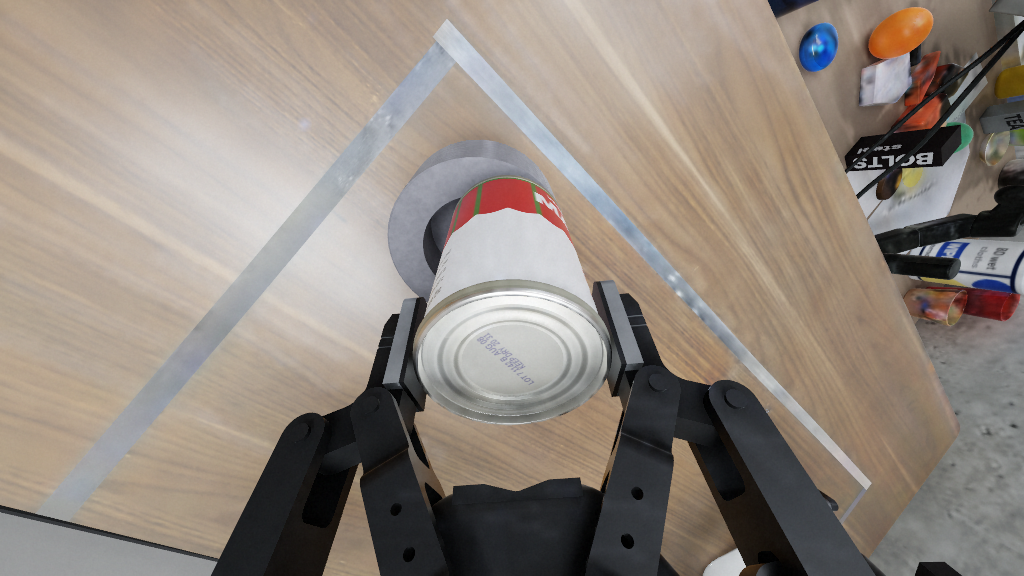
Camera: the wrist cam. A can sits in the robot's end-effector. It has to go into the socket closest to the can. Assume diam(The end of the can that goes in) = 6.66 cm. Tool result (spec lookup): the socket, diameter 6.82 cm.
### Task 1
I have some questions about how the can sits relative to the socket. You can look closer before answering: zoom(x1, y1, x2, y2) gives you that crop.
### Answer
zoom(330, 40, 690, 400)
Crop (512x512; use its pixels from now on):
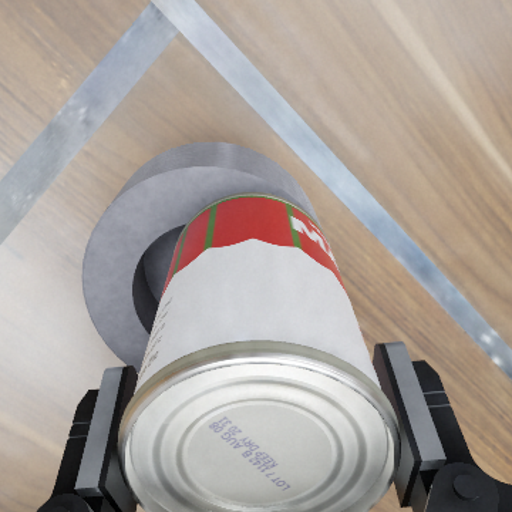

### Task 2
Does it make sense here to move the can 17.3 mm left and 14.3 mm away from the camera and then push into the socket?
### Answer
Yes. It's already straight, so go ahead.
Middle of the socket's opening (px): x=211, y=299
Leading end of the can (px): x=253, y=273
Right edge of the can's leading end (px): x=333, y=276
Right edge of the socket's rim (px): x=290, y=301
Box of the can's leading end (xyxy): [172, 191, 333, 339]
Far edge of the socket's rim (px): x=211, y=363
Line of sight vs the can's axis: 27 degrees
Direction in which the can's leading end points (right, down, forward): [-0.03, -0.59, 0.81]
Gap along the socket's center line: 3.3 mm
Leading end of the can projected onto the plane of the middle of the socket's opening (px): x=253, y=269
